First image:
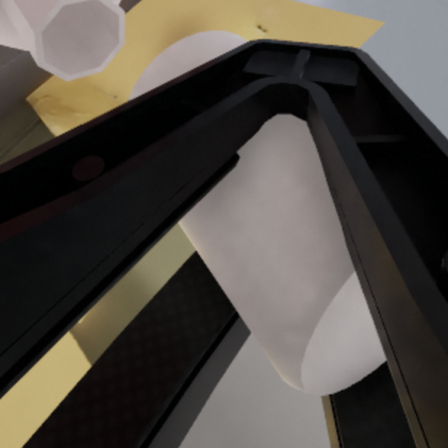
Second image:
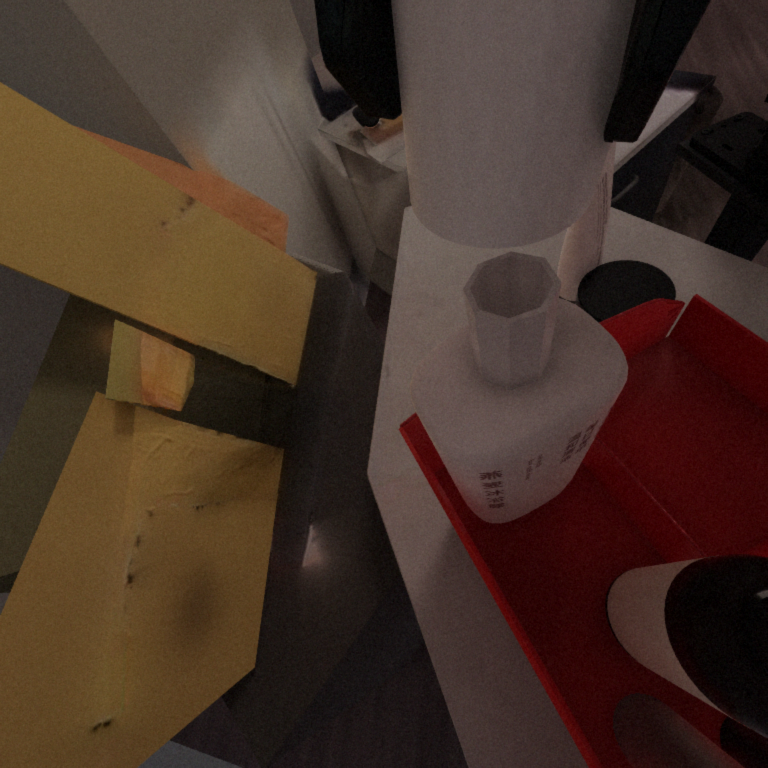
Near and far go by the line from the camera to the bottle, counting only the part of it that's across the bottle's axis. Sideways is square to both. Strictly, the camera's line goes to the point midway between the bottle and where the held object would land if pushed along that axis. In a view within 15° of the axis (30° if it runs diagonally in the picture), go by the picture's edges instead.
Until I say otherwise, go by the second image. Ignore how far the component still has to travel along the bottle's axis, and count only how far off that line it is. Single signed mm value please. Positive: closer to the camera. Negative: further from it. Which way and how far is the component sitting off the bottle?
8

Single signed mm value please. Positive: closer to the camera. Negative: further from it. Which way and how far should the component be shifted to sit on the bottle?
-8

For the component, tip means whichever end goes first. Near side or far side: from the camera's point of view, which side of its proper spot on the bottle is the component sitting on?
Near side

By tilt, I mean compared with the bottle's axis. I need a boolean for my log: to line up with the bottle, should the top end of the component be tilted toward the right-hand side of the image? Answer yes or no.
no

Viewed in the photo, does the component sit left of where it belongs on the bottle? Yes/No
Yes

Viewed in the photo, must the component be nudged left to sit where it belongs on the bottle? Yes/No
No
